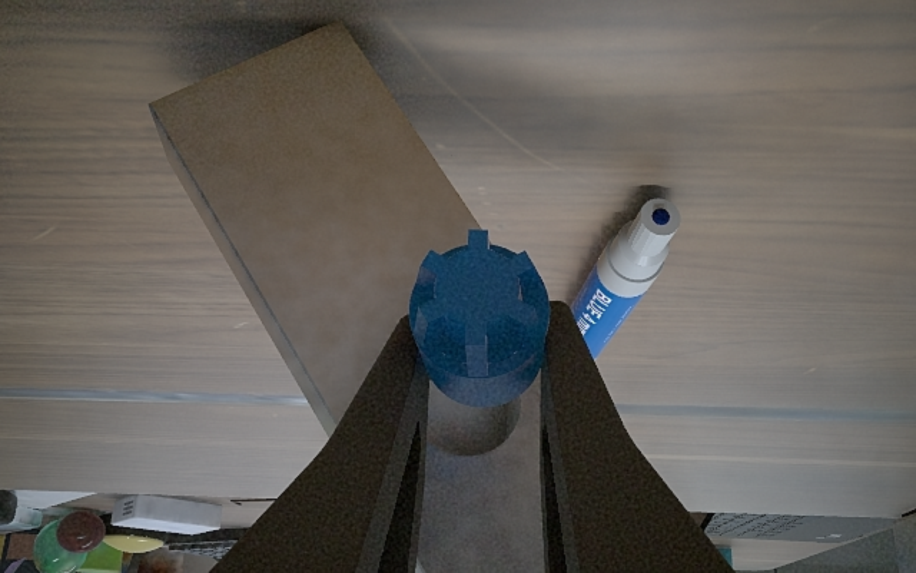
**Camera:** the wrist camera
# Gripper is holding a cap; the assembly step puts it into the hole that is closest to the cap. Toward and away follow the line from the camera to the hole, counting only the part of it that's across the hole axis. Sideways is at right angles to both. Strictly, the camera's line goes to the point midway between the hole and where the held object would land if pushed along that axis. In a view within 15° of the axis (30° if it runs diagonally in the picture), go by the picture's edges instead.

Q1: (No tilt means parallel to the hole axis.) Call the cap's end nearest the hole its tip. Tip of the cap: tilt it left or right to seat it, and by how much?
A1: Left by 7°

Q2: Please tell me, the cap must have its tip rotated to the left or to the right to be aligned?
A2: To the left.

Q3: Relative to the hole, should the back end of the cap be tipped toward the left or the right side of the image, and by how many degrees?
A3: Toward the right side, 7 degrees

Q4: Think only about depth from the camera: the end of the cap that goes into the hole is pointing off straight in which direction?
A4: Away from the camera

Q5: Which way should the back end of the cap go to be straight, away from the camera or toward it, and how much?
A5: Away from the camera, 6 degrees.

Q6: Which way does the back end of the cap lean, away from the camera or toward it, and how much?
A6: Toward the camera, 6 degrees.
